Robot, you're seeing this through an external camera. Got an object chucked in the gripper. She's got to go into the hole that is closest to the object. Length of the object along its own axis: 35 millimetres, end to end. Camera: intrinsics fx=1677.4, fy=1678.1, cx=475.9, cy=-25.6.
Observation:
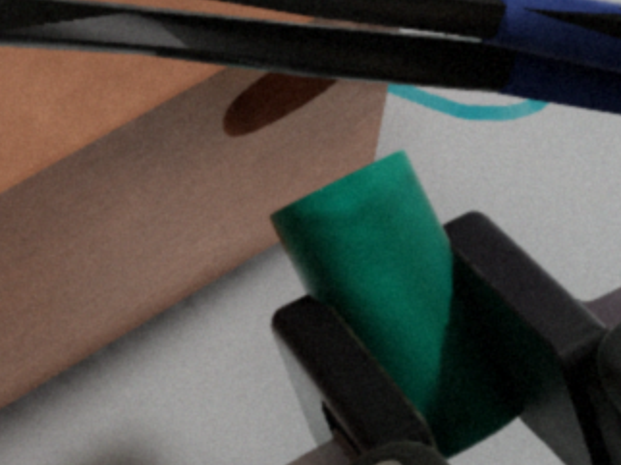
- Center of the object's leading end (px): [336, 181]
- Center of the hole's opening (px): [291, 86]
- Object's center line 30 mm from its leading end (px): [444, 403]
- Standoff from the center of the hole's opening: 11.2 mm
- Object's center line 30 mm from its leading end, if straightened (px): [470, 389]
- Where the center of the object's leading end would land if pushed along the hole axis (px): [288, 107]

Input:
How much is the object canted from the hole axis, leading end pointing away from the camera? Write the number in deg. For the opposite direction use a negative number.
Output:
-13.1

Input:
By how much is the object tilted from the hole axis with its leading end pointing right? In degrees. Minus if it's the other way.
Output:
7.0

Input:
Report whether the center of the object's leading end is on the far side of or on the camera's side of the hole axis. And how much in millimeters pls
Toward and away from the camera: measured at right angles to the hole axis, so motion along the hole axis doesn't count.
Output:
Far side, 6.9 mm
